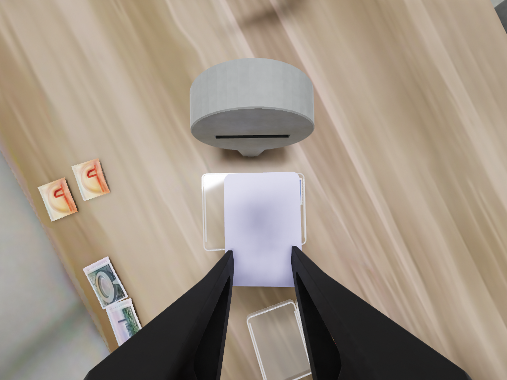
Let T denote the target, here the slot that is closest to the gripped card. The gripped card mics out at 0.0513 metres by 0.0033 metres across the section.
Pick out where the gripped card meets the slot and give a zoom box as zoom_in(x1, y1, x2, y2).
zoom_in(110, 40, 390, 320)
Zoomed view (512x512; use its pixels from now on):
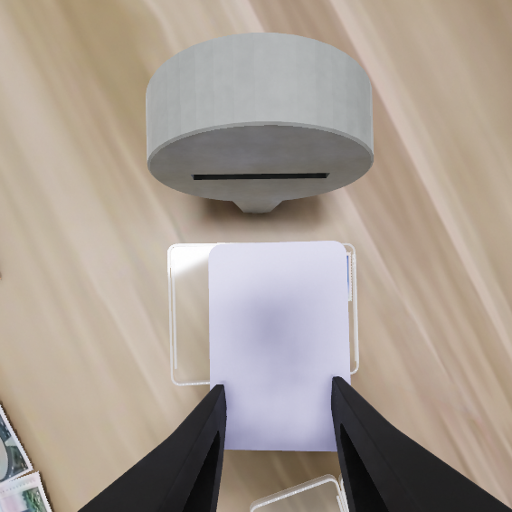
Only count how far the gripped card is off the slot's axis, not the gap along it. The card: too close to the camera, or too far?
Too close
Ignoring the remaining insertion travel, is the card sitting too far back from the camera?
No.
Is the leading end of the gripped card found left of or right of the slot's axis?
Right
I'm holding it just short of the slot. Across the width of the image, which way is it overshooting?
To the right.
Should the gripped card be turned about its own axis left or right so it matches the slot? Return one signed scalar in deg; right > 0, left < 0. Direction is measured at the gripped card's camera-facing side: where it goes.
6
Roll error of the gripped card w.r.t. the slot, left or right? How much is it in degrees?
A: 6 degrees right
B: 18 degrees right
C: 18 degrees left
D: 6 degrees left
D
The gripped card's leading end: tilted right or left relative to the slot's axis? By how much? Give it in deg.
0 degrees
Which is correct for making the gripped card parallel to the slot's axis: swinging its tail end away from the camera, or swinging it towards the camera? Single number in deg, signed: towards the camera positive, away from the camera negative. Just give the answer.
-2
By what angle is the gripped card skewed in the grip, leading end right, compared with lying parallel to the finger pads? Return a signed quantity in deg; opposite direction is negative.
0
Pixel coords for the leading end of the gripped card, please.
[276, 243]
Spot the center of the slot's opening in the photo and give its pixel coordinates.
[260, 176]
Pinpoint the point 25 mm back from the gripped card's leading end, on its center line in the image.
[277, 309]
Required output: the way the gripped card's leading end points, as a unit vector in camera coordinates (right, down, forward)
[-0.02, -1.00, 0.04]
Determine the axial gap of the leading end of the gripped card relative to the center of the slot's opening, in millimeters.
28
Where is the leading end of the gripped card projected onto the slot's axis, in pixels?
[262, 245]
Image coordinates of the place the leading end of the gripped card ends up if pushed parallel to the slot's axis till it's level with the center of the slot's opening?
[274, 170]
